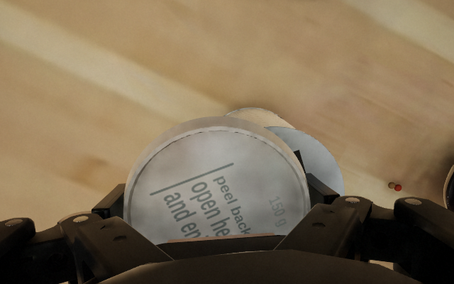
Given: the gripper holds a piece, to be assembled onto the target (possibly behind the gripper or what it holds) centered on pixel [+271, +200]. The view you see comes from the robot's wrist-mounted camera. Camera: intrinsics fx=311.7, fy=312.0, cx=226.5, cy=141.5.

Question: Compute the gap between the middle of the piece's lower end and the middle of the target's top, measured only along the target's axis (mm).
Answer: 21.6 mm

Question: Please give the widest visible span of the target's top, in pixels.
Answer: 150 px

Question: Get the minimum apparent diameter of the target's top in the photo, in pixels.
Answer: 138 px

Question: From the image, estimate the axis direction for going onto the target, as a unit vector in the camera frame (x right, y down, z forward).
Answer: [-0.04, -0.19, 0.98]

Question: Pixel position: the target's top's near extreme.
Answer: (252, 128)

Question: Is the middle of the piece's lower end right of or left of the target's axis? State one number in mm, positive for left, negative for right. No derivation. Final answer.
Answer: 24.8

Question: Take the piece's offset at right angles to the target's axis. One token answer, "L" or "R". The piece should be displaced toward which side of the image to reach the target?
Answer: R

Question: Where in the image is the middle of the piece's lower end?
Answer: (217, 206)

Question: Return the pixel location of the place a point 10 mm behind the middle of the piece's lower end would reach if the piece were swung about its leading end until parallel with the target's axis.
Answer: (218, 216)

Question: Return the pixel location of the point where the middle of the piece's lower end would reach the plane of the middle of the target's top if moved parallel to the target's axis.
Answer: (217, 189)

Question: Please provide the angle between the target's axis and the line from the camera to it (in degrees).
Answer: 24 degrees

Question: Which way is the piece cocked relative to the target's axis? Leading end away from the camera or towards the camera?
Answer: towards

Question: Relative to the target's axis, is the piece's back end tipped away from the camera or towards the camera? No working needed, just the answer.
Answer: away

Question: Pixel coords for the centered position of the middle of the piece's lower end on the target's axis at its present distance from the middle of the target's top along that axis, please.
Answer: (280, 219)

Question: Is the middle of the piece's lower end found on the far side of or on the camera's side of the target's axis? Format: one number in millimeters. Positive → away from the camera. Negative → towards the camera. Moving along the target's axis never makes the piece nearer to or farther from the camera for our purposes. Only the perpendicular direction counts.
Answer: -13.1

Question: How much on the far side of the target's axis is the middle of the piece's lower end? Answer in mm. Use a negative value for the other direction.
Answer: -13.1

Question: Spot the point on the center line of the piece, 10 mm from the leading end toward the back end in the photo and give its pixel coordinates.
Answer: (218, 218)
